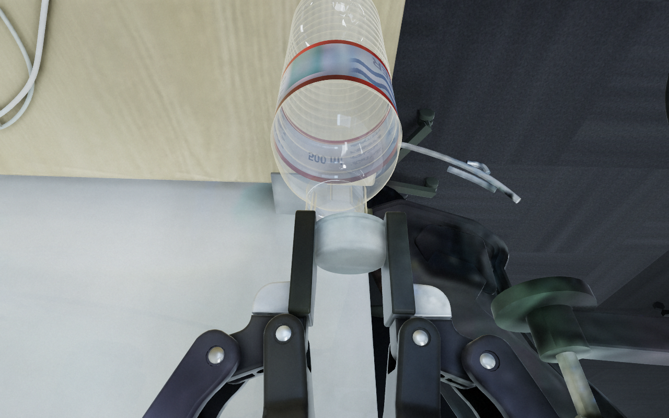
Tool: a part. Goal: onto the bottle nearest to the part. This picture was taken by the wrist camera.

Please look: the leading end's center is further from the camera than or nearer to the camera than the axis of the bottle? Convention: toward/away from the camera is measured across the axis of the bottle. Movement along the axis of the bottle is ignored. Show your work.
Leading end at [350, 231], bottle at [336, 217]
Gap along the axis ≈ 10.0 mm
Pushed straight on, it lands at [349, 211]
Its miss has a component of 5.7 px nearer to the camera
Scale that way ≈ 1.63 px/mm
Offset = 5.7 / 1.63 = 3.5 mm
Answer: Nearer
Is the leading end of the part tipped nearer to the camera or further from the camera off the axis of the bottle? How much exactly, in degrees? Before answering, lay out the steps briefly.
If it were straight, the part would be seen about 52° from end-on
It's seen about 62° from end-on
Its back end leans 62 - 52 = 10° further from the camera, so its leading end points nearer to the camera
Answer: 10° nearer
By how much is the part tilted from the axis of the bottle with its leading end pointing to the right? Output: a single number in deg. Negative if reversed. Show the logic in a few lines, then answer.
Leading end at [350, 231]
10 mm back along its center line: [350, 255]
If it were straight, that would be at [350, 253]
The difference has a component of 0.3 px to the left
At about 2.77 px/mm, that's 0.3 / 2.77 = 0.1 mm
Its back end leans asin(0.1 / 10) = 1° that way, so its leading end points to the right
Answer: 1
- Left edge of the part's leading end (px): [311, 231]
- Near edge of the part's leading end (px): [350, 211]
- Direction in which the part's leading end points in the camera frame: [0.01, -0.85, 0.53]
